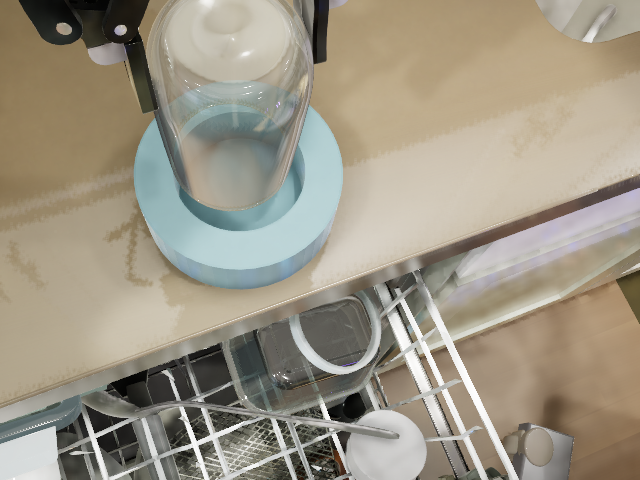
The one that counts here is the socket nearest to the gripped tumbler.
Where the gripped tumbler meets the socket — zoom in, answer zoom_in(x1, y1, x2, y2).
zoom_in(60, 0, 390, 330)
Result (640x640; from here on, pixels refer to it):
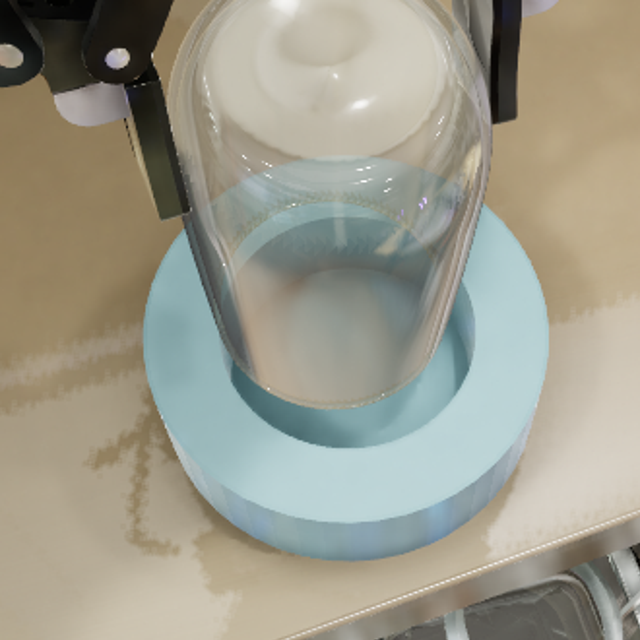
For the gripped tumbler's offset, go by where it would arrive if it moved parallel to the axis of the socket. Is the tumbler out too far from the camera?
Yes
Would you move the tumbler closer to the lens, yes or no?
Yes
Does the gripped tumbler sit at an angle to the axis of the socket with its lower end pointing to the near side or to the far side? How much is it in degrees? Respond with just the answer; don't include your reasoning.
Far side, 2 degrees
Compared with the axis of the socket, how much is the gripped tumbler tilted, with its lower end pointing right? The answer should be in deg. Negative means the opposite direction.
-2
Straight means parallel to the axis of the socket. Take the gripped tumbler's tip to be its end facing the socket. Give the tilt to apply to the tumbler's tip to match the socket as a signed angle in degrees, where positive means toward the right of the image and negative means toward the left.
+2°
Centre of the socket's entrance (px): (348, 329)
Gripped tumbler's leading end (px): (332, 301)
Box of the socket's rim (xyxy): [219, 217, 474, 447]
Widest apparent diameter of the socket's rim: 256 px
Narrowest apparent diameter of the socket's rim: 230 px
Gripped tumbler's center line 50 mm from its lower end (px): (332, 218)
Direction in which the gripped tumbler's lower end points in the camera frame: [-0.12, 0.30, 0.95]
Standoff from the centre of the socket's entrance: 0.004 m
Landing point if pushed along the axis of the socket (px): (332, 307)
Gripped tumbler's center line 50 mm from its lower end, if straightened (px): (325, 211)
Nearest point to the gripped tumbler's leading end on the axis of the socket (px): (348, 323)
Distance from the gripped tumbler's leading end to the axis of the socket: 0.008 m
